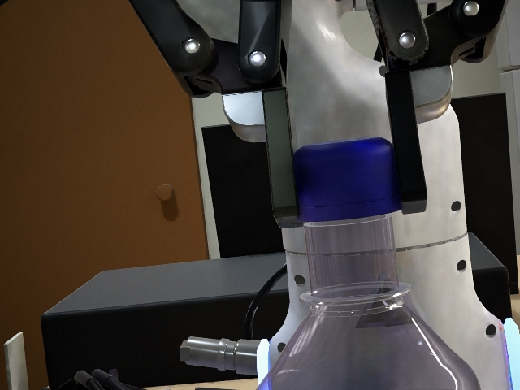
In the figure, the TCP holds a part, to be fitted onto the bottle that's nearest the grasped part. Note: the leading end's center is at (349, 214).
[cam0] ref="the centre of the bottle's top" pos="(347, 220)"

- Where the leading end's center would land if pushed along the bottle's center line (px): (350, 220)
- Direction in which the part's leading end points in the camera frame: [0.12, 0.99, 0.07]
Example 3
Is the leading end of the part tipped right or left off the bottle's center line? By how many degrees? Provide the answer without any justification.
Right, 1°
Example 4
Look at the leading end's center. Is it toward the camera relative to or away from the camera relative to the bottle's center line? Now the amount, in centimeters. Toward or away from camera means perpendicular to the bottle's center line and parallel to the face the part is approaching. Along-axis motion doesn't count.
Hard to tell from this view: probably between 0.60 cm toward and 0.70 cm away. A closer look or another angle would help.
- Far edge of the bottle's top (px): (347, 216)
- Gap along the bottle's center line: 0.18 cm
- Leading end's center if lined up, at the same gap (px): (347, 214)
